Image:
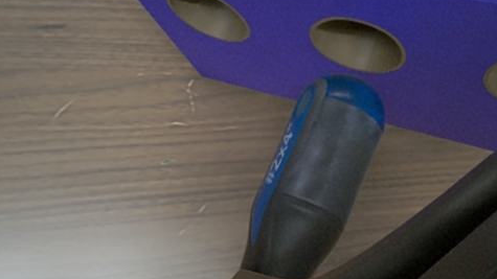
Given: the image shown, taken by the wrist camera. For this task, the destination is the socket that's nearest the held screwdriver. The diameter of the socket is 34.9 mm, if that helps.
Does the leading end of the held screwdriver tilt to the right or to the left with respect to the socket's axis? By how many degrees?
2° right

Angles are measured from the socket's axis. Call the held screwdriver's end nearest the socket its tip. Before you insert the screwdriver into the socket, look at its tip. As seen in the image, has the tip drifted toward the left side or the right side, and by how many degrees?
The right side, 2 degrees

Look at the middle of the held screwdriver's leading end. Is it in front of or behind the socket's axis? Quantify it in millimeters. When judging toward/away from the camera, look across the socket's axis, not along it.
1 mm in front

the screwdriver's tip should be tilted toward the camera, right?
yes

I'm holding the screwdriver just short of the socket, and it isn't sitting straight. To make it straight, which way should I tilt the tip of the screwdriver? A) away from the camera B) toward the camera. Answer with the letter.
B
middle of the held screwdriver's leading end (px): (353, 83)
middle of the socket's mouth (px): (356, 47)
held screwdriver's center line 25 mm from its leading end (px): (329, 141)
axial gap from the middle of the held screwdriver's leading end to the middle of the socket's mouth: 14 mm
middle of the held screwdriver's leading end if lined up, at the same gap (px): (344, 80)
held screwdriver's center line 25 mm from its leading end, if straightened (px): (331, 143)
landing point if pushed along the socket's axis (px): (365, 49)
